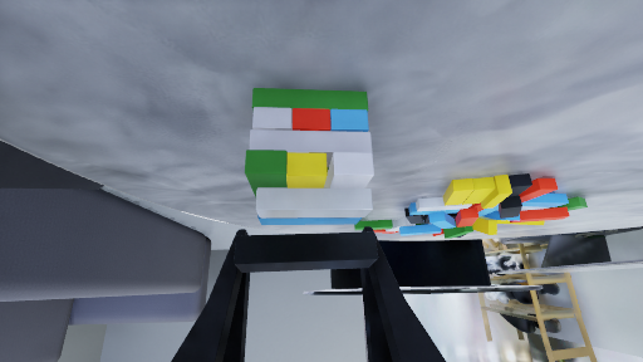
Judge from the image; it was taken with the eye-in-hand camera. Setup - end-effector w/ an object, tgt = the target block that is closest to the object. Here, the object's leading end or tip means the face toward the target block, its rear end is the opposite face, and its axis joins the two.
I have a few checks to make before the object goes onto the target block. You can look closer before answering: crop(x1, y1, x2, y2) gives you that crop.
crop(160, 122, 400, 362)
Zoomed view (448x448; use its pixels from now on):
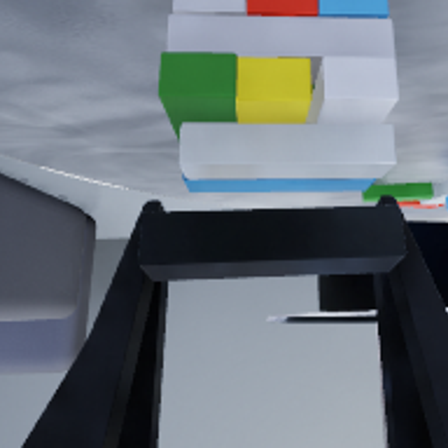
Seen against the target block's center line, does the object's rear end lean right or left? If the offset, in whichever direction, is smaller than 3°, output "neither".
neither
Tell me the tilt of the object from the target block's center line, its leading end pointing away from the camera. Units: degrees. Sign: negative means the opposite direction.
8.3
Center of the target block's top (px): (273, 112)
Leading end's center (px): (272, 219)
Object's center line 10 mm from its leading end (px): (274, 268)
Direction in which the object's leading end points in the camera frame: [-0.05, -0.88, 0.47]
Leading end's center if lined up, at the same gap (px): (274, 219)
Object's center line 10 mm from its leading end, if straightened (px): (273, 269)
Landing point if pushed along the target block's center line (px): (271, 112)
